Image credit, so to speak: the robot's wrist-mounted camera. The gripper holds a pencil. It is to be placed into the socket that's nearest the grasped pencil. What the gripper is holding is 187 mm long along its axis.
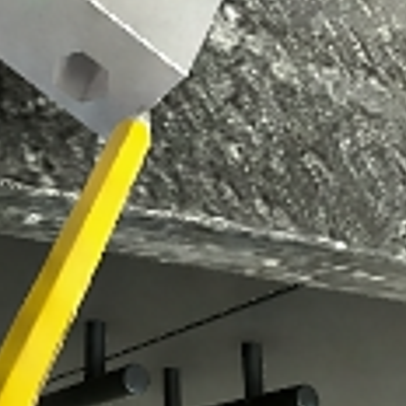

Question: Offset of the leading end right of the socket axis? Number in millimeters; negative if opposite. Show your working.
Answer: Leading end at (145, 109), socket at (80, 78)
Gap along the axis ≈ 2.0 mm
Pushed straight in, it lands at (148, 103)
Its miss has a component of 71.8 px right
Scale that way ≈ 4.82 px/mm
Offset = 71.8 / 4.82 = 14.9 mm
Final answer: +14.9

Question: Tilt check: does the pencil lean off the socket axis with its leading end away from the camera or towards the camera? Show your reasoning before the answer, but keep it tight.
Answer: Leading end at (145, 109)
50 mm back along its center line: (73, 260)
If it were straight, that would be at (54, 293)
The difference has a component of 33.9 px towards the camera
At about 3.75 px/mm, that's 33.9 / 3.75 = 9.0 mm
Its back end leans asin(9.0 / 50) = 10° that way, so its leading end points away from the camera
Final answer: away

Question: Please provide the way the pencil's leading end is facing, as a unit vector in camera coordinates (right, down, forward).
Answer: [0.32, -0.41, 0.85]

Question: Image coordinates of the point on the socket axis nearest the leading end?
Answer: (77, 83)
